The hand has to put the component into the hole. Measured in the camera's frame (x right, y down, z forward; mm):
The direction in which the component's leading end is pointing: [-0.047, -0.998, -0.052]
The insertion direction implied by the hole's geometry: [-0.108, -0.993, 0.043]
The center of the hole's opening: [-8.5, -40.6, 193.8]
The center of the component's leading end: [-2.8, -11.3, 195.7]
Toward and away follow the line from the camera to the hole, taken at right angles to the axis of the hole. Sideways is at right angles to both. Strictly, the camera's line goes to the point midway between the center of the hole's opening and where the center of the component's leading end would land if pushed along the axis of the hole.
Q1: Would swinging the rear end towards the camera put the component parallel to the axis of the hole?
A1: Yes
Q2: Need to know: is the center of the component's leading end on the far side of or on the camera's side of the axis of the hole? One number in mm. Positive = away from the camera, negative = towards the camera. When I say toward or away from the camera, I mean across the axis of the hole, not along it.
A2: 3.1
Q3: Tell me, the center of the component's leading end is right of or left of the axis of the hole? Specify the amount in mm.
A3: Right, 2.5 mm
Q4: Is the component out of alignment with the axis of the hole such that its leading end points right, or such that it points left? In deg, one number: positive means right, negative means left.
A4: 3
